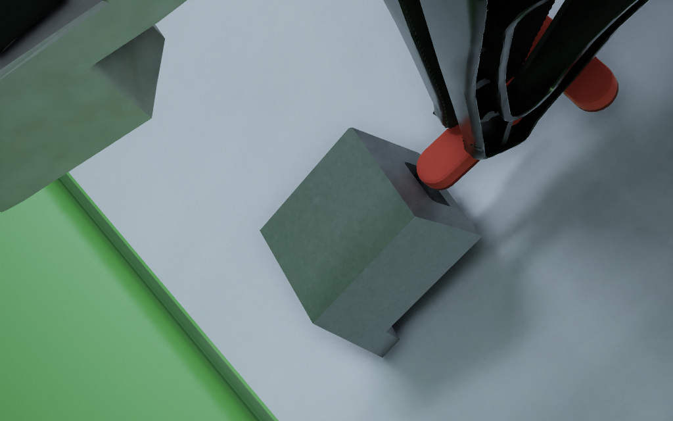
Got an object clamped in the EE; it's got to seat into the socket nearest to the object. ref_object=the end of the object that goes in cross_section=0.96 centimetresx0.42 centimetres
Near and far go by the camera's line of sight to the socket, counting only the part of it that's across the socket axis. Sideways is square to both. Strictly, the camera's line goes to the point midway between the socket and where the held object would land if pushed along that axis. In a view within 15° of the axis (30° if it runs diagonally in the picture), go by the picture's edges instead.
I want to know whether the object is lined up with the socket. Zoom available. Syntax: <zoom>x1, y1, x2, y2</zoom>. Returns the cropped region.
<zoom>350, 120, 470, 240</zoom>
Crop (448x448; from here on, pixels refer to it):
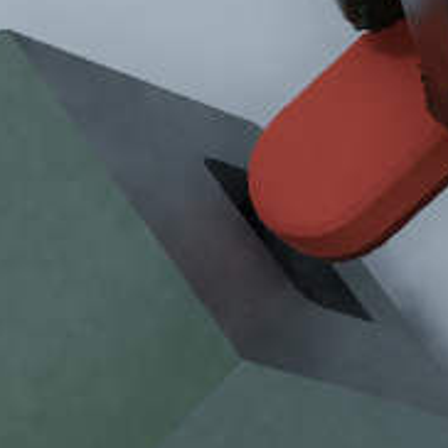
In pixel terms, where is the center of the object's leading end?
[271, 229]
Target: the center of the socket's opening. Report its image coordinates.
[285, 237]
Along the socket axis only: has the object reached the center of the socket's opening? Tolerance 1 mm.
Yes
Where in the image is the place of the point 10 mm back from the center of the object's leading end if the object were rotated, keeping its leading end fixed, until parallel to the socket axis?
[386, 109]
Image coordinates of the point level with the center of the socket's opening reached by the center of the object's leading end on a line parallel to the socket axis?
[263, 238]
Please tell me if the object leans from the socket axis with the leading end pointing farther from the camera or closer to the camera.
Closer
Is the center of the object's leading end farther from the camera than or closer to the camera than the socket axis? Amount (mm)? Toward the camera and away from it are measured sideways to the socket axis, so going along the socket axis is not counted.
Closer, 3 mm
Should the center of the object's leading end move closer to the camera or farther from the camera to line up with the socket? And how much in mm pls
Farther, 3 mm
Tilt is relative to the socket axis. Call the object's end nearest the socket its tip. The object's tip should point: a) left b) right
b
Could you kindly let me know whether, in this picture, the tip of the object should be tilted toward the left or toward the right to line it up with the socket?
The tip should be tilted toward the right.
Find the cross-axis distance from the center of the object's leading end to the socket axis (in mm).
3 mm
